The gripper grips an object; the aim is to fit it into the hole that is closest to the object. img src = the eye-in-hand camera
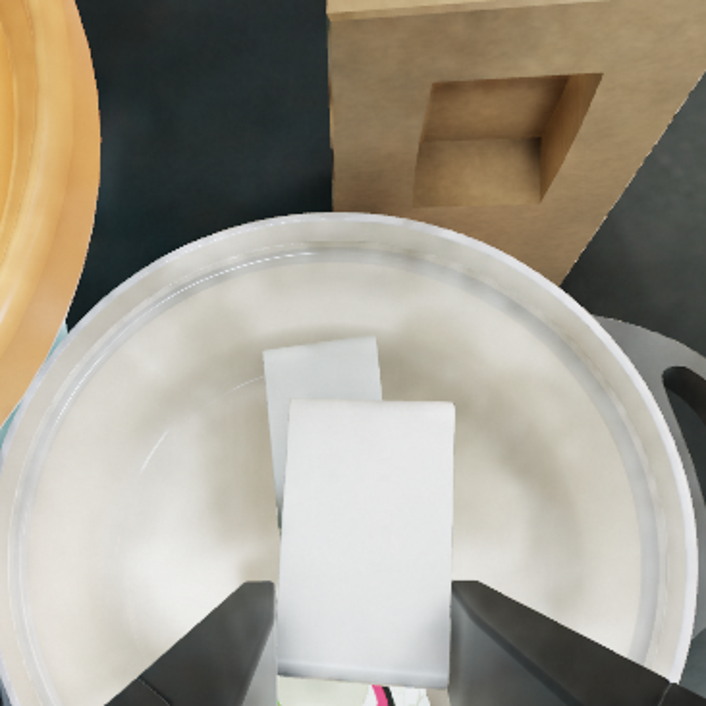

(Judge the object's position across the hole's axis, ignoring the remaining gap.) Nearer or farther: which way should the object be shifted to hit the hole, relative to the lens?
Farther
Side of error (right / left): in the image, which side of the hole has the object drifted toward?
Left
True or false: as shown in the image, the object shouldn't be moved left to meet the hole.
True
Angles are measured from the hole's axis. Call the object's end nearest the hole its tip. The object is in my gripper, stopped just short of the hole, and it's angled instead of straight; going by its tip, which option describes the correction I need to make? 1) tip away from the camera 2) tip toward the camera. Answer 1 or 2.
2
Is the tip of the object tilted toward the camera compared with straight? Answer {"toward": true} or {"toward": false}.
{"toward": false}
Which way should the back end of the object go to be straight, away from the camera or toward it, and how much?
Away from the camera, 6 degrees.
